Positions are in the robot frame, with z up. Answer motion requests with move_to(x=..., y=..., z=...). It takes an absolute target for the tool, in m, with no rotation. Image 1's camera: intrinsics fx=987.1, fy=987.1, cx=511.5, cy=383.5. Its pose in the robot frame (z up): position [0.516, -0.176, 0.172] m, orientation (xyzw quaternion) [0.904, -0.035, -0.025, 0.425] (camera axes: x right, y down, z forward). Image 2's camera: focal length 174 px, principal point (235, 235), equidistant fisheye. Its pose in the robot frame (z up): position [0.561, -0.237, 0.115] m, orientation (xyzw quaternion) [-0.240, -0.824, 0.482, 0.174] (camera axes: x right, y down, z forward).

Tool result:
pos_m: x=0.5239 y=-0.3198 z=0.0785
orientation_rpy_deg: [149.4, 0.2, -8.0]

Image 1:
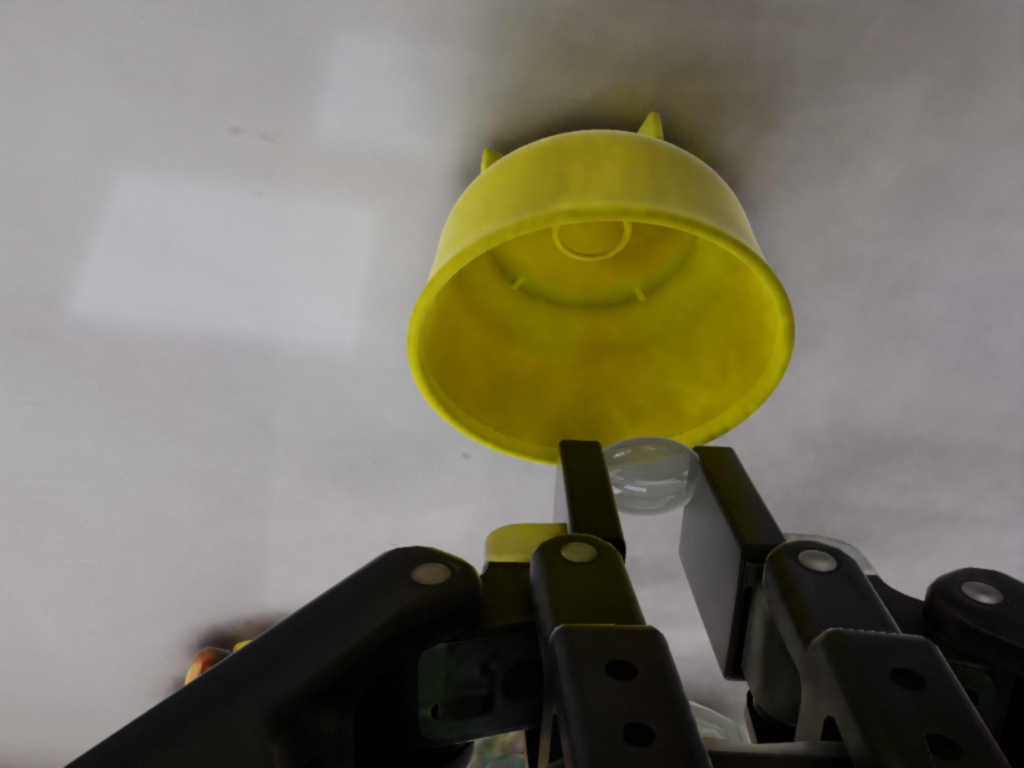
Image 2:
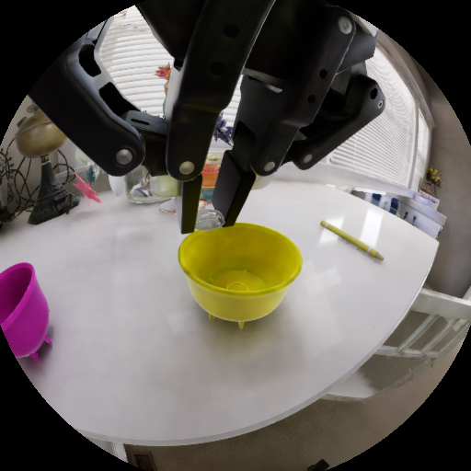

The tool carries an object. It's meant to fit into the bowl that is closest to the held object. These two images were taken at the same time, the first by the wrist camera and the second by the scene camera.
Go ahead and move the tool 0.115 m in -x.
move_to(x=0.4089, y=-0.3198, z=0.0785)
